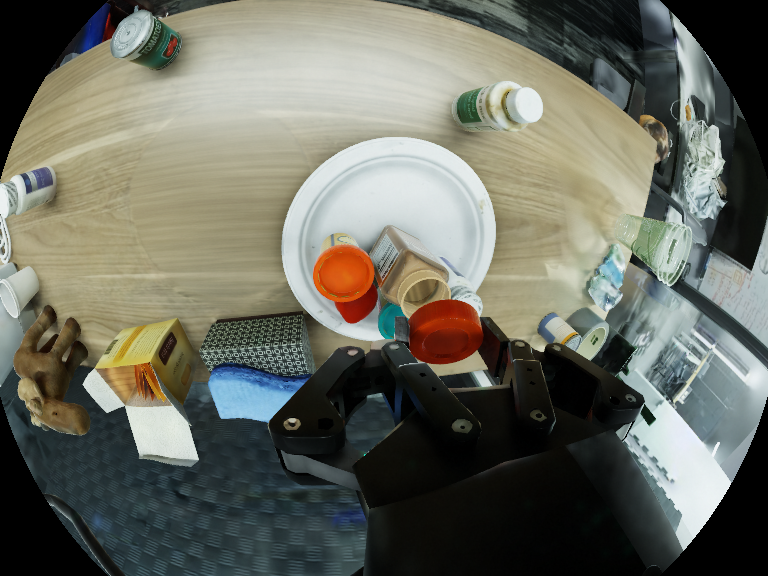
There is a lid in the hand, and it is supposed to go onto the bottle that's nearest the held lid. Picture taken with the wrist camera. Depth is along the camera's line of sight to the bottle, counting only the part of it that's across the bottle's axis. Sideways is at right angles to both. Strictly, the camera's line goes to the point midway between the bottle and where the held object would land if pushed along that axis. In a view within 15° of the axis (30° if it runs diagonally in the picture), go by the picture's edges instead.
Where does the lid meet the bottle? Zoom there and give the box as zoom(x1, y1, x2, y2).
zoom(340, 230, 500, 390)
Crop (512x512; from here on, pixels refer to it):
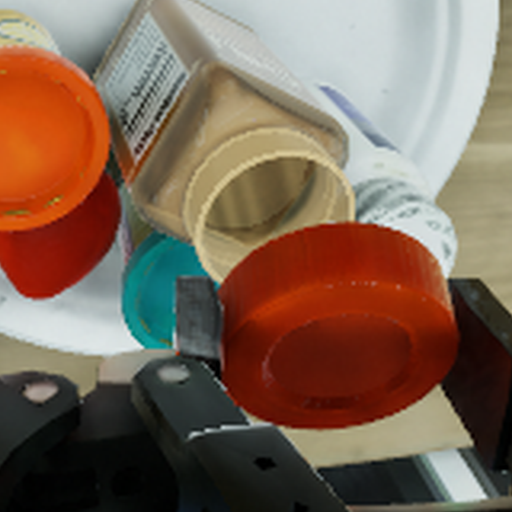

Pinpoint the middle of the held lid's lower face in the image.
(331, 305)

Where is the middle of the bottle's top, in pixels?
(277, 225)

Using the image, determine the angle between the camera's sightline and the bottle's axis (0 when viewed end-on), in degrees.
37

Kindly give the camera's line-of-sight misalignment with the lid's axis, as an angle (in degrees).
50

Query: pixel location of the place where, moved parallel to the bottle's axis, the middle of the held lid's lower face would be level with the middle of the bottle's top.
(275, 217)

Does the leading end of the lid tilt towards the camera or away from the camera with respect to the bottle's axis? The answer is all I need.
towards

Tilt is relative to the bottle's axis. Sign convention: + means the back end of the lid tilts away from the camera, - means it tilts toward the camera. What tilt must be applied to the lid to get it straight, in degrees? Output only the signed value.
-4

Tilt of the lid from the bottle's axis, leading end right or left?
right

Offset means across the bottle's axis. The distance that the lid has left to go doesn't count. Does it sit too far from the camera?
No.

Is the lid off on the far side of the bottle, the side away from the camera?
No

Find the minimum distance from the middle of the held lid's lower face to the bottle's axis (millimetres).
2.3
